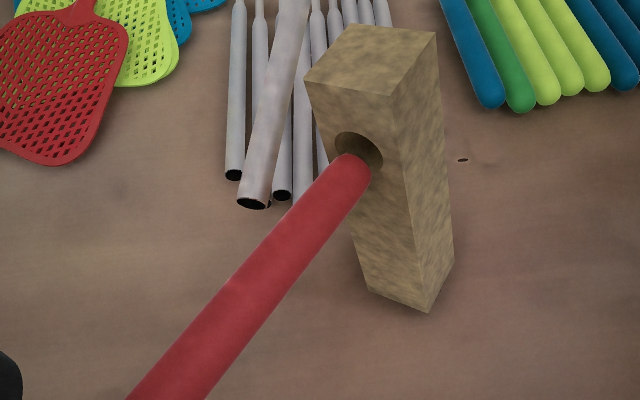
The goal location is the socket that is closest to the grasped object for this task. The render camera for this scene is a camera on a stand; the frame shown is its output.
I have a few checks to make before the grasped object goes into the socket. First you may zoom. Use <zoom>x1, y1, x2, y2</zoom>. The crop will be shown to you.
<zoom>230, 110, 430, 310</zoom>
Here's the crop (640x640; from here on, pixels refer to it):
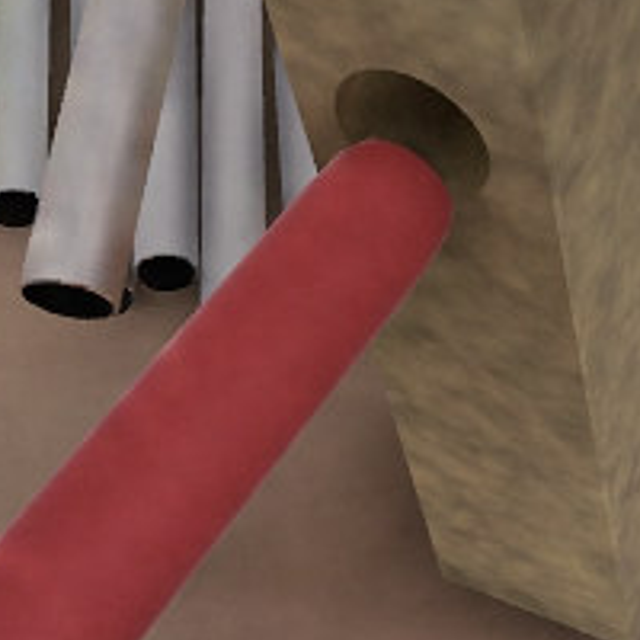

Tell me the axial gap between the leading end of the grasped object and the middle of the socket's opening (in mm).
1.2

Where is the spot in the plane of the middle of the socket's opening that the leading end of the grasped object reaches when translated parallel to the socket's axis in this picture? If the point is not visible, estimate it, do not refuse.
(408, 175)

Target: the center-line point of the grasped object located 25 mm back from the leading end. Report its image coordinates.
(244, 376)

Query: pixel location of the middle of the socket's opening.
(411, 136)

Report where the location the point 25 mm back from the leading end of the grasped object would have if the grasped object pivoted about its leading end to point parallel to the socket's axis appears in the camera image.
(259, 387)

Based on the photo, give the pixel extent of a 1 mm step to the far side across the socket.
6.5

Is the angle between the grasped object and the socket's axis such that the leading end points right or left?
Right

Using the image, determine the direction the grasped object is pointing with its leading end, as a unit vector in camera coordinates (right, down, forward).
[0.56, -0.68, 0.47]

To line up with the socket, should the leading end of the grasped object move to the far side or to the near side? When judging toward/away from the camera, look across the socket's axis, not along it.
Near side

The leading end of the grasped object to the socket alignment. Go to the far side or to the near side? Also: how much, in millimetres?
5.3 mm to the near side

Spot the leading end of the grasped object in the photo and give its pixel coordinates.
(402, 184)
